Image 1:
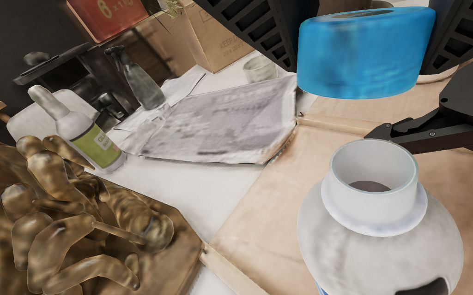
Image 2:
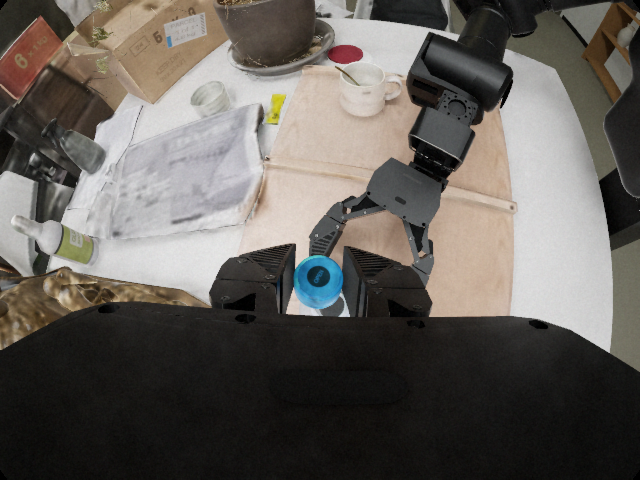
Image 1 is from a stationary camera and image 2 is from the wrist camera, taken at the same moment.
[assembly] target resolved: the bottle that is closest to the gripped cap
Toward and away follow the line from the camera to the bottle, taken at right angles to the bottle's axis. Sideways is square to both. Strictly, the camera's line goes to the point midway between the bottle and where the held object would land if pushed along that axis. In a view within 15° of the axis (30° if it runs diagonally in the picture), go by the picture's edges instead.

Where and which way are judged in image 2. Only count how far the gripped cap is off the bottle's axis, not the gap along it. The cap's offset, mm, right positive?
-6 mm

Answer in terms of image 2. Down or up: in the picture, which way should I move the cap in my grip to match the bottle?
down

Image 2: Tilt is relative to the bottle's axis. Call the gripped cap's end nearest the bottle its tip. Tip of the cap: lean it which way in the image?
Right

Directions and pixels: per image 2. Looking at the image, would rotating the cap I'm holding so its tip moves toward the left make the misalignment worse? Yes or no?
Yes

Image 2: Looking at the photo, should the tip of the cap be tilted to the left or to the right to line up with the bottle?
To the right.

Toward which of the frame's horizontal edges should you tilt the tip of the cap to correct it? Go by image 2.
Toward the top edge
